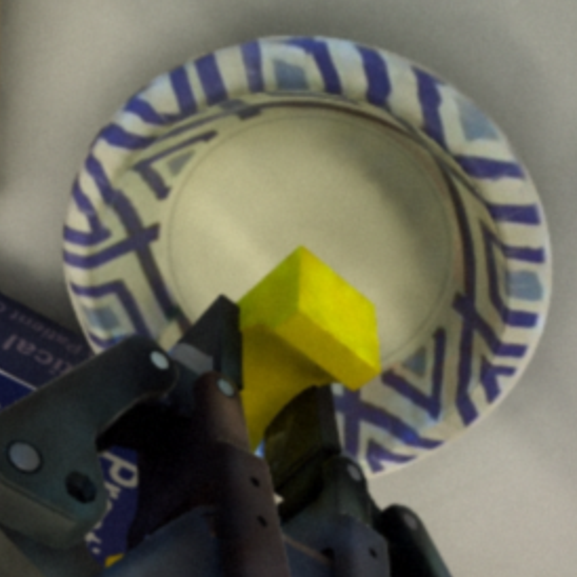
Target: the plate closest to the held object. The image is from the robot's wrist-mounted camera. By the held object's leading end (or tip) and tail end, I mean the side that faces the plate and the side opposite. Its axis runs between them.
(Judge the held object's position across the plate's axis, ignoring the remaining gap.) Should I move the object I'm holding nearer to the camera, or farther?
I should move it nearer.
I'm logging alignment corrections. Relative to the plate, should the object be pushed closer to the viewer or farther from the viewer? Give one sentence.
It should be pushed closer to the viewer.
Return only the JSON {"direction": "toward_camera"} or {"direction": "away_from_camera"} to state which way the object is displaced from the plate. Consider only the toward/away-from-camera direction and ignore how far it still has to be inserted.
{"direction": "away_from_camera"}
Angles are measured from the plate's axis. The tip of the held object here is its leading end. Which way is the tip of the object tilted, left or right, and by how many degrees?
Left, 6 degrees
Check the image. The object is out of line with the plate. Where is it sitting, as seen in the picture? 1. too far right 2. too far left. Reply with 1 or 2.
2
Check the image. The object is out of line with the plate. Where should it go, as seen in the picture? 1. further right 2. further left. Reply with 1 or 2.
1
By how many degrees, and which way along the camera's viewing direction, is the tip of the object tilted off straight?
6° toward the camera
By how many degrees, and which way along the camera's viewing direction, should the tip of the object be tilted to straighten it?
6° away from the camera
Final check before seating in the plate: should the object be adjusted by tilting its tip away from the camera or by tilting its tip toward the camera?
It should be adjusted by tilting its tip 6° away from the camera.
